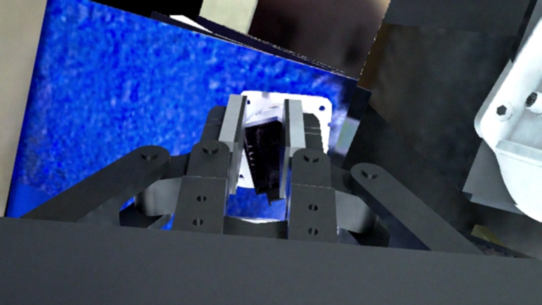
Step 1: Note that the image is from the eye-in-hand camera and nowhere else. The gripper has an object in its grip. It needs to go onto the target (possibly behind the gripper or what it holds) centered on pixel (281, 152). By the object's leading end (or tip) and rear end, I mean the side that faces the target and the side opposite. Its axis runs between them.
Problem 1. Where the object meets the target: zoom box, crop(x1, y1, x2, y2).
crop(170, 30, 390, 250)
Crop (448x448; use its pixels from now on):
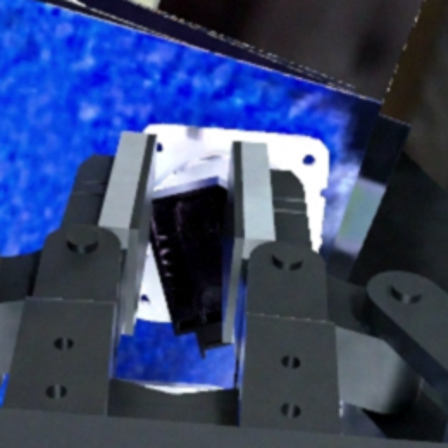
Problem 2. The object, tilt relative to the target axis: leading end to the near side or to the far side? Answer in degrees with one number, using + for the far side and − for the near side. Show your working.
If it were straight, the object would be seen about 17° from end-on
It's seen about 17° from end-on
Its rear end leans 17 - 17 = 0°
Answer: 0
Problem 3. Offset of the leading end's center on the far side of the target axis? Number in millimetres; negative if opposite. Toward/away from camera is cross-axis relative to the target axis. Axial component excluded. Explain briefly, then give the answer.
Leading end at (202, 260), target at (226, 250)
Gap along the axis ≈ 11.3 mm
Pushed straight on, it lands at (203, 245)
Its miss has a component of 5.6 px to the near side
Scale that way ≈ 4.4 px/mm
Offset = 5.6 / 4.4 = 1.3 mm
Answer: -1.3
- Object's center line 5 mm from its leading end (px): (202, 267)
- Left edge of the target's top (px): (131, 252)
